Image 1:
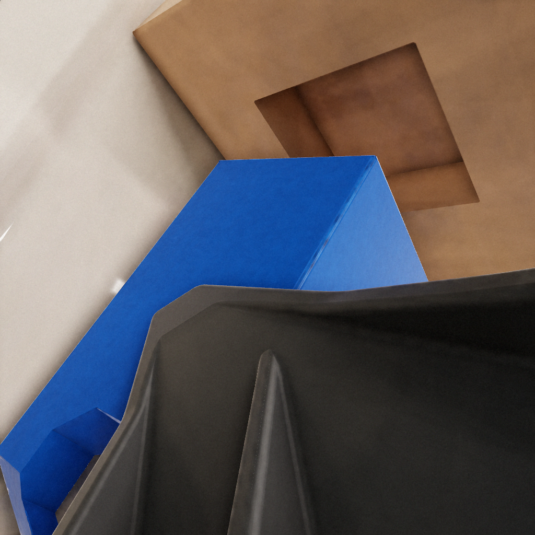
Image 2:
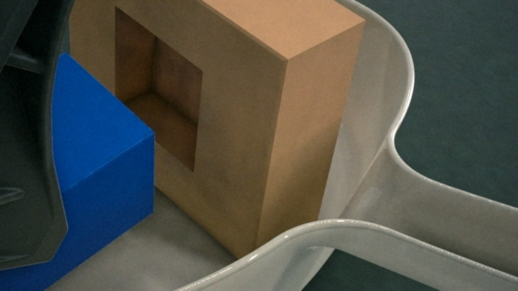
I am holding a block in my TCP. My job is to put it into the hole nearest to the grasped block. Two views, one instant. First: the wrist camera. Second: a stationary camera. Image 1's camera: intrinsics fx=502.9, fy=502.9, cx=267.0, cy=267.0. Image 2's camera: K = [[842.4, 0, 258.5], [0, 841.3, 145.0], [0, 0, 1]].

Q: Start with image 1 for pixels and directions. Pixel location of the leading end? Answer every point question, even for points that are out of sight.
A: x=325, y=225

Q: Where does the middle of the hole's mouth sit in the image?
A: x=364, y=150

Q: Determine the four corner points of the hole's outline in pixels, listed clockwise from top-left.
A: x=253, y=101, x=414, y=41, x=480, y=202, x=331, y=221

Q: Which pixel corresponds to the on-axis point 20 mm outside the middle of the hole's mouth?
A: x=338, y=203

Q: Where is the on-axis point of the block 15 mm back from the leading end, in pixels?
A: x=297, y=272

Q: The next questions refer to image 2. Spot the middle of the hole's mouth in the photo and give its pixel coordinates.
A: x=154, y=90

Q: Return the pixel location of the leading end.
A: x=111, y=134

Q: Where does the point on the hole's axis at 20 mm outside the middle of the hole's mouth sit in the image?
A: x=108, y=112

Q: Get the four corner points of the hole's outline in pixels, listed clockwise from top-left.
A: x=115, y=5, x=202, y=71, x=193, y=173, x=114, y=106

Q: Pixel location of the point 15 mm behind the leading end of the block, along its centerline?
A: x=74, y=157

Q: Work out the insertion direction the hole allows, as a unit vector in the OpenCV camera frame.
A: [0.71, -0.41, 0.57]

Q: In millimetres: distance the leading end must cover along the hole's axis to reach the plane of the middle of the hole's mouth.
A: 22 mm

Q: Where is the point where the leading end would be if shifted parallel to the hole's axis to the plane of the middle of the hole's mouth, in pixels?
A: x=162, y=108

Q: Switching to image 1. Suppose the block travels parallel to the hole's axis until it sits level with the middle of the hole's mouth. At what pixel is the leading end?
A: x=354, y=167

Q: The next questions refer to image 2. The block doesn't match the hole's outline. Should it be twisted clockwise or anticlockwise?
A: anticlockwise

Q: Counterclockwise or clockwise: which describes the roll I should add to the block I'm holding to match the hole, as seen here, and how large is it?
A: Counterclockwise, 6.4°.

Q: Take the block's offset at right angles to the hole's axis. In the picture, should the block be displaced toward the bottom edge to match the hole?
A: No

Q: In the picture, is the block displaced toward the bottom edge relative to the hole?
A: Yes

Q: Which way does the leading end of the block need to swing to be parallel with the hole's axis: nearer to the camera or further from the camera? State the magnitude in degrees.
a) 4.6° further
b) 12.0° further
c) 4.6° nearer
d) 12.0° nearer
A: a

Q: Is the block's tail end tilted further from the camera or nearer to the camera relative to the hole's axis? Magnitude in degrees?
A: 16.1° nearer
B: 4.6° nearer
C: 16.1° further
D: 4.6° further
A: D

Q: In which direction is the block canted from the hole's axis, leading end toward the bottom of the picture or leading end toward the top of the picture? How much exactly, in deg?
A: up, 5.9°
